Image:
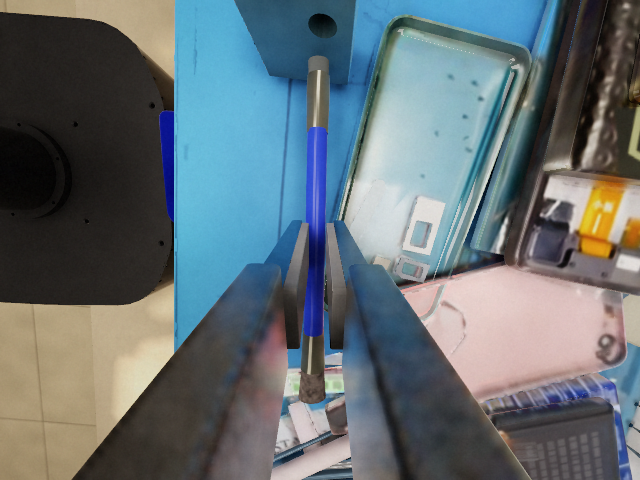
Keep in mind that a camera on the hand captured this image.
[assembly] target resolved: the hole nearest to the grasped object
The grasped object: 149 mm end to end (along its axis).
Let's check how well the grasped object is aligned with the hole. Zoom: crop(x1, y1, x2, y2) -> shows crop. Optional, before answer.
crop(220, 0, 400, 180)
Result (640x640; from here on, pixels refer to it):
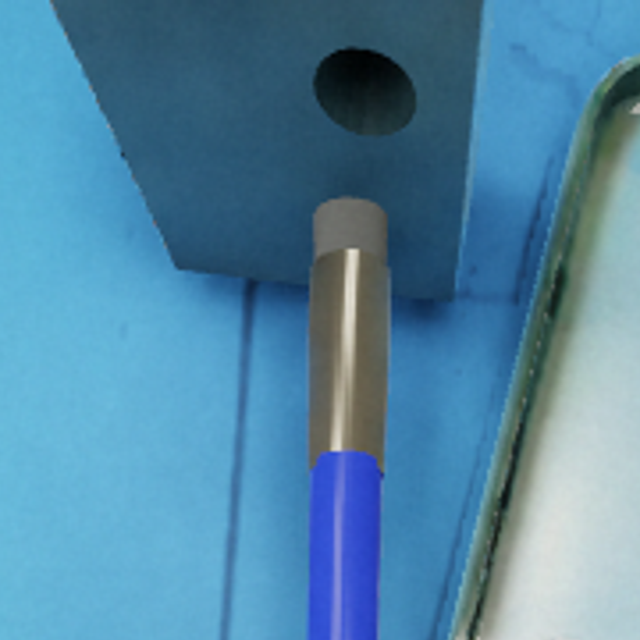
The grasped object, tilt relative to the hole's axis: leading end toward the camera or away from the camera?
Away
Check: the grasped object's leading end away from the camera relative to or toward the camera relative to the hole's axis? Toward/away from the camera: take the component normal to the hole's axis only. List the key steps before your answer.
Leading end at [351, 218], hole at [365, 95]
Gap along the axis ≈ 7.2 mm
Pushed straight in, it lands at [360, 148]
Its miss has a component of 52.8 px away from the camera
Scale that way ≈ 7.93 px/mm
Offset = 52.8 / 7.93 = 6.7 mm
Answer: Away
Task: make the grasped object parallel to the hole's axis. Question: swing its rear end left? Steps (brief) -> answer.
Leading end at [351, 218]
30 mm back along its center line: [345, 493]
If it were straight, that would be at [314, 494]
The difference has a component of 31.3 px right
At about 8.48 px/mm, that's 31.3 / 8.48 = 3.7 mm
Its rear end leans asin(3.7 / 30) = 7° that way, so its leading end points left
Answer: Yes
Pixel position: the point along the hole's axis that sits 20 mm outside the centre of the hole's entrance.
[337, 304]
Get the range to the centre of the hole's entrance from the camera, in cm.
10.8 cm
